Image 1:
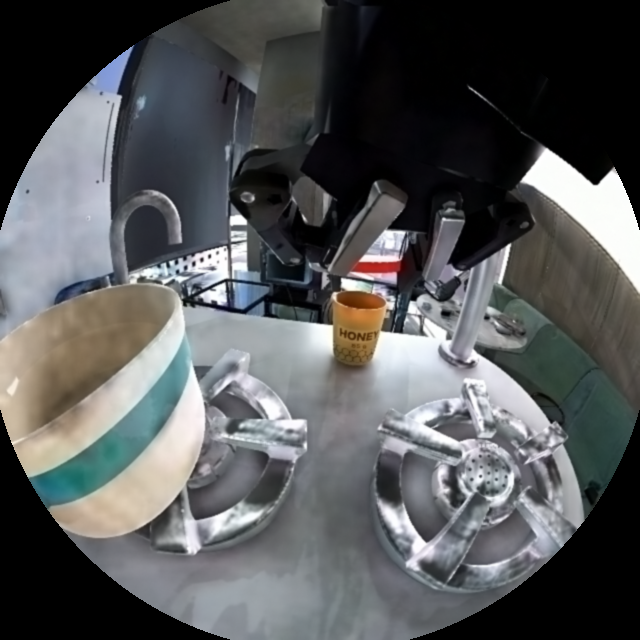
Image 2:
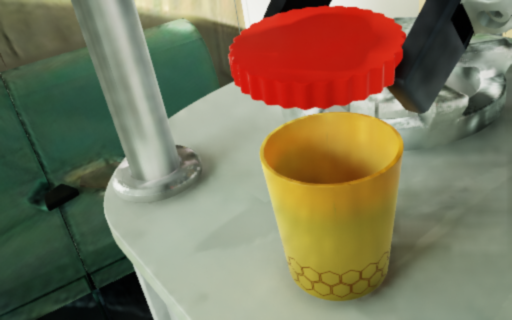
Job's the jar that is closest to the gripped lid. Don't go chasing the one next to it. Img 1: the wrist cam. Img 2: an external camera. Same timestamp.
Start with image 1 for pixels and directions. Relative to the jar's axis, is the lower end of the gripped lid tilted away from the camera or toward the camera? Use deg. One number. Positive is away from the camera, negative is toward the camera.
-3
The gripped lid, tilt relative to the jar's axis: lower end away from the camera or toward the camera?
toward
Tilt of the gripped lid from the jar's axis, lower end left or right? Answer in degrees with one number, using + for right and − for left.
+6
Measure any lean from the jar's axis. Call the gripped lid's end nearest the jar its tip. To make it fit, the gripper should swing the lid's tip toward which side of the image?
Left
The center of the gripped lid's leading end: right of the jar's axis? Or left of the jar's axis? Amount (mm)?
right, 3.3 mm
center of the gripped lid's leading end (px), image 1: (368, 267)
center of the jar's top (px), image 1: (360, 298)
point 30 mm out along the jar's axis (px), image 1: (364, 262)
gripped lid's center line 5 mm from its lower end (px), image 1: (368, 261)
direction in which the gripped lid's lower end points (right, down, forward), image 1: [0.03, 0.93, 0.37]
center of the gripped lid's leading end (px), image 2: (316, 63)
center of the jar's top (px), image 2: (329, 144)
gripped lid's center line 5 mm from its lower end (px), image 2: (315, 48)
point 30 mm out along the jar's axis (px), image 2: (322, 53)
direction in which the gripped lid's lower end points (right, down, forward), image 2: [0.13, 0.78, 0.62]
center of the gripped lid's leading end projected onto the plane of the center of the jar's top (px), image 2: (322, 140)
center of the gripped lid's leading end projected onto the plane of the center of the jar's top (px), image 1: (364, 299)
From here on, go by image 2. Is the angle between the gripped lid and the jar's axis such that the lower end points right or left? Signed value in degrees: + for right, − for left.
-1
